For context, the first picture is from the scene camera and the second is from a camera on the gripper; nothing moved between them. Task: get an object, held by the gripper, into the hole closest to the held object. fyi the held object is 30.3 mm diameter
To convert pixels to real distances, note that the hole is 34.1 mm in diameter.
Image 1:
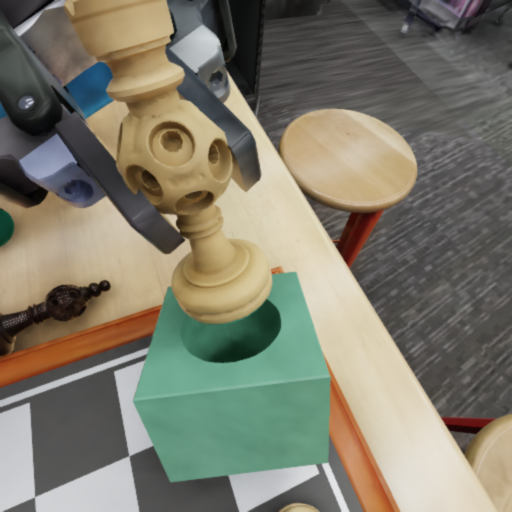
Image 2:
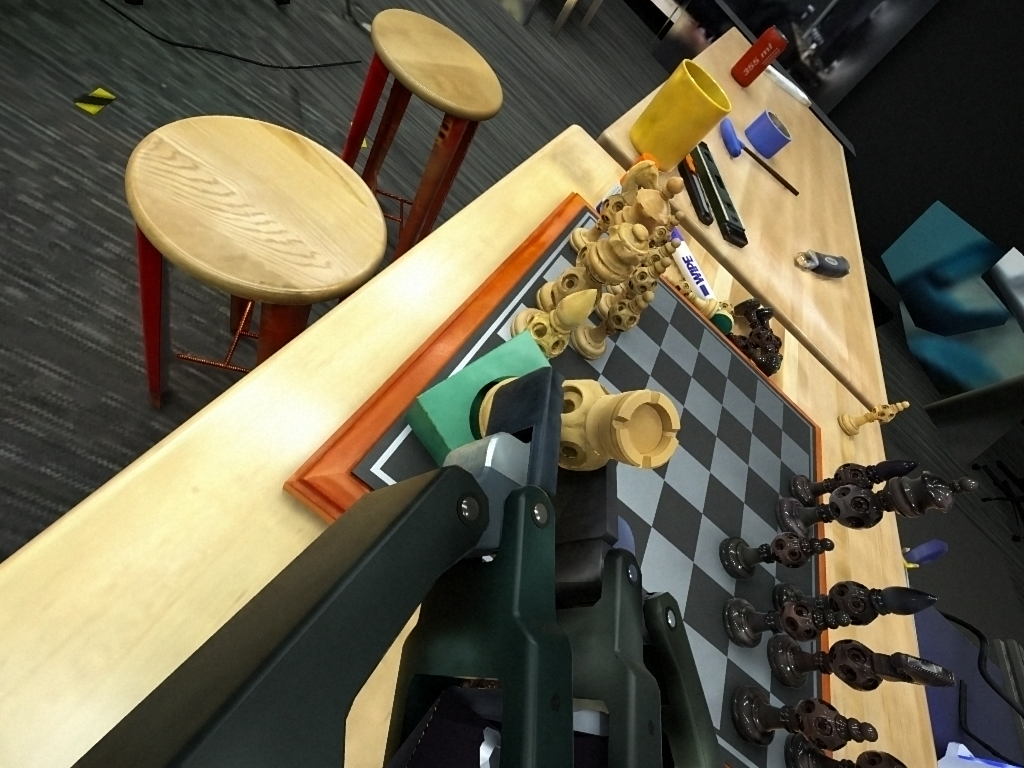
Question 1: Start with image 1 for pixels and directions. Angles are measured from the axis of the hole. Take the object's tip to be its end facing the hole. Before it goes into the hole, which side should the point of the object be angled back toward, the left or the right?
It should be angled back toward the left.
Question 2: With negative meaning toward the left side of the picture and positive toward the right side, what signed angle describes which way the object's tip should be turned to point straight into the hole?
-7.5°
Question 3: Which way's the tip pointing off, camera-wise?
Away from the camera.
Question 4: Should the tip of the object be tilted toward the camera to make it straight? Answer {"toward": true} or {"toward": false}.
{"toward": true}
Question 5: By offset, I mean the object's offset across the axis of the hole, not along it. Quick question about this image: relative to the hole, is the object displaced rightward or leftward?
It's displaced rightward.
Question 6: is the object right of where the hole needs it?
yes
